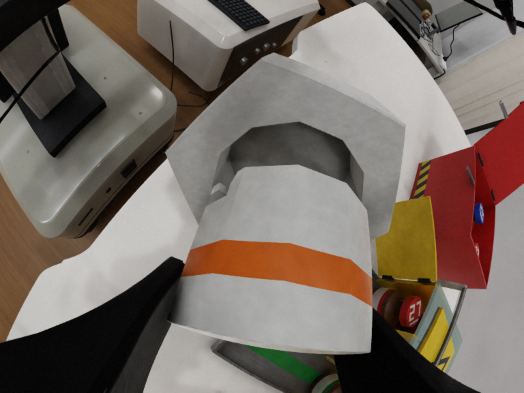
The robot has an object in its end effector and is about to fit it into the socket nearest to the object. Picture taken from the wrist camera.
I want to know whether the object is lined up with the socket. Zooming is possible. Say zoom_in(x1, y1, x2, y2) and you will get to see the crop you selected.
zoom_in(140, 73, 460, 393)
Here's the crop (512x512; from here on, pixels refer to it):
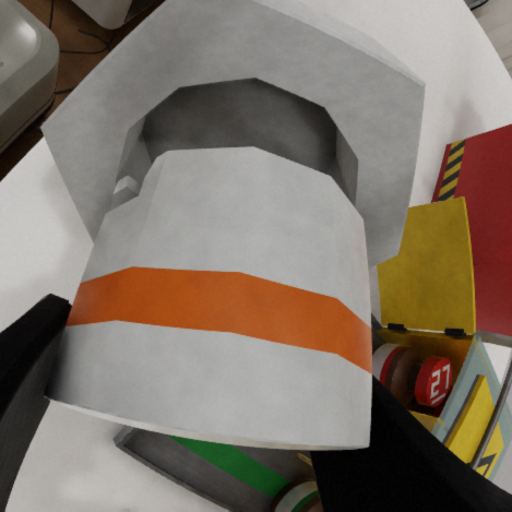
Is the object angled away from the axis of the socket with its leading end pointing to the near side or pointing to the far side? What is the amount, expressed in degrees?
13 deg to the near side
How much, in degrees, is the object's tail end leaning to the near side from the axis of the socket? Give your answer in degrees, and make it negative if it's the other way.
-13
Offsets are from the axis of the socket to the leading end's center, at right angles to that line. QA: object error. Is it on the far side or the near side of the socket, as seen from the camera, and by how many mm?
Far side, 5 mm
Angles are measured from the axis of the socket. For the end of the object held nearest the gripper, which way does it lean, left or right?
left
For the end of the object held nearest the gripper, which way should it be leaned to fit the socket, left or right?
right
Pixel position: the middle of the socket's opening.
(236, 197)
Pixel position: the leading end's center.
(234, 238)
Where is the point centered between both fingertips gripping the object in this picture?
(203, 381)
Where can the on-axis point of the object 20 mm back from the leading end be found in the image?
(223, 312)
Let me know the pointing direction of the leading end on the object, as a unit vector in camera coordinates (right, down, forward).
[0.17, -0.77, 0.61]
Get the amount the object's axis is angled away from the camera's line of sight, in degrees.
58
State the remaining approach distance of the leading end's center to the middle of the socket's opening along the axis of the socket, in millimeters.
10 mm
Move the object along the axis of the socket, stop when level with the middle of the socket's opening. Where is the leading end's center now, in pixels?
(236, 212)
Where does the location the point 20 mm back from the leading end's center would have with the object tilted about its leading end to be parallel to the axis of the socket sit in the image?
(228, 303)
